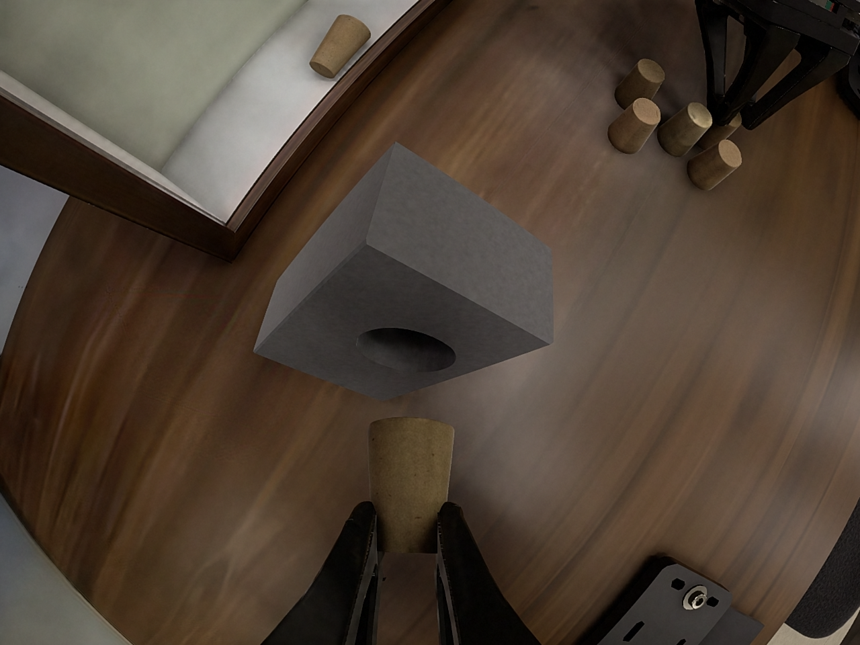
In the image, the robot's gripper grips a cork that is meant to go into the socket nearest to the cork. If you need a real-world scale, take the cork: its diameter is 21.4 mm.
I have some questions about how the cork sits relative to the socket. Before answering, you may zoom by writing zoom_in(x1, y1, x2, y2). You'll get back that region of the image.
zoom_in(250, 300, 570, 620)
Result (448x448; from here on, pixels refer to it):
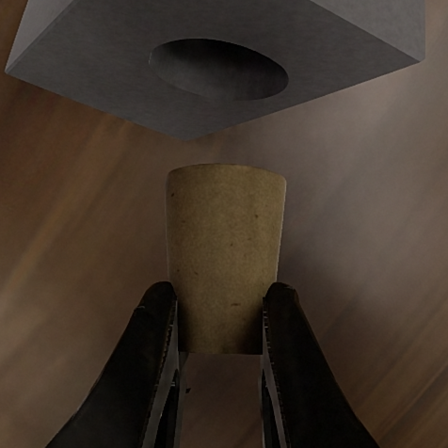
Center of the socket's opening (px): (217, 72)
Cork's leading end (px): (225, 180)
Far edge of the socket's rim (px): (214, 98)
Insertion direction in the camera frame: [0.13, -0.87, 0.47]
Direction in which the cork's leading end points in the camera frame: [0.02, -0.87, 0.50]
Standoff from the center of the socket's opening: 19.5 mm
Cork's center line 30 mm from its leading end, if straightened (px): (199, 348)
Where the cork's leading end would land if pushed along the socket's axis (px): (240, 80)
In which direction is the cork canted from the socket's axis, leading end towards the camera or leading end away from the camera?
Away
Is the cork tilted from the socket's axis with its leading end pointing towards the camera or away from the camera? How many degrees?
Away, 2°
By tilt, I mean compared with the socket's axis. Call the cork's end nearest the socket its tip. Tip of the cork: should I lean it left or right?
Right.
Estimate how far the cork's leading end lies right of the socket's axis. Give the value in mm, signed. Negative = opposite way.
4.5
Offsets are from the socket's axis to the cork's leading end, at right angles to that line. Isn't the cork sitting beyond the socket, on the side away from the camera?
Yes
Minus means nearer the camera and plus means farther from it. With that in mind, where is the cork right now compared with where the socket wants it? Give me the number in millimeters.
+1.9 mm
